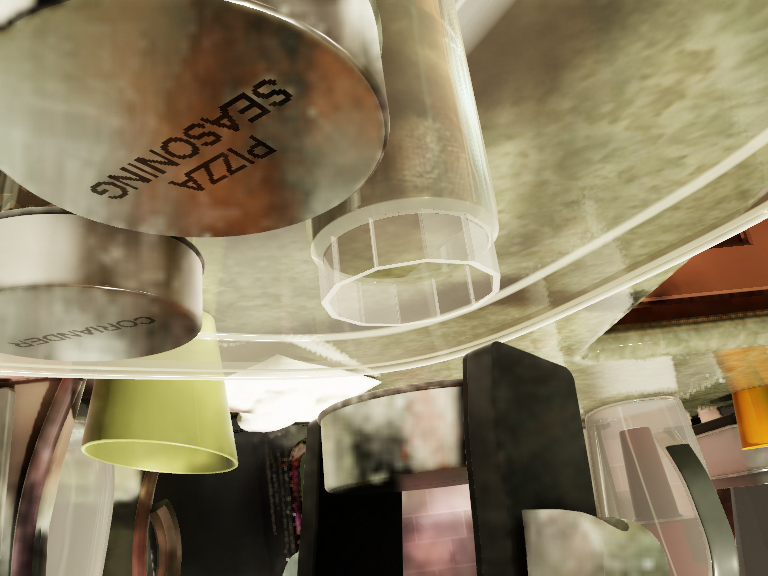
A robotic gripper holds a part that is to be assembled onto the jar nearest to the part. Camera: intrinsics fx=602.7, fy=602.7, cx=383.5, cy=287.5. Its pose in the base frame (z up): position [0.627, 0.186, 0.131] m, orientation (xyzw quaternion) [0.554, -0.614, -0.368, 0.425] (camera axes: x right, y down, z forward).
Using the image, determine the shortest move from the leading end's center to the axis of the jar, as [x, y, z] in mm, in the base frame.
[2.0, 0.7, 0.0]
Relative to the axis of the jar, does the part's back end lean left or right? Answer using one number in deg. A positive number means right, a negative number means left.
-0.5
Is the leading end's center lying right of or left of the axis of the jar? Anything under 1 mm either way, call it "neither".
neither
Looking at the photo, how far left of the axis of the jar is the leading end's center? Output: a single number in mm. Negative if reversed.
-1
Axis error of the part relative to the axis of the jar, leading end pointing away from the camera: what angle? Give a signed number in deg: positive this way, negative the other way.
0.7
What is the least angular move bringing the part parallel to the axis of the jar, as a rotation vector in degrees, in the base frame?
[1, -1, 0]
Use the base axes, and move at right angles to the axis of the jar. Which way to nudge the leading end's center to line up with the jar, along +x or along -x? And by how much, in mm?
+x, 2 mm
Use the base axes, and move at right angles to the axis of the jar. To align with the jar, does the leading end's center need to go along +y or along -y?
+y
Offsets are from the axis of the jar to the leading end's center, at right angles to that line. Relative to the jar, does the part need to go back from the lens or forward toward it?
Forward toward the lens, 2 mm.
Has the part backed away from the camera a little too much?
Yes
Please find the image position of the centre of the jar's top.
(411, 297)
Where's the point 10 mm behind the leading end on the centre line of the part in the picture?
(437, 458)
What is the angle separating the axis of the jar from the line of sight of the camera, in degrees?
69.6°
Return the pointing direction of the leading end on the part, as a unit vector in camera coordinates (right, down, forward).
[-0.10, -0.92, 0.38]
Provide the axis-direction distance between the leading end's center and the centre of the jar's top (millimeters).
23 mm
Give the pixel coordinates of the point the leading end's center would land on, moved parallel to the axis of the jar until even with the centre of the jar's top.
(414, 300)
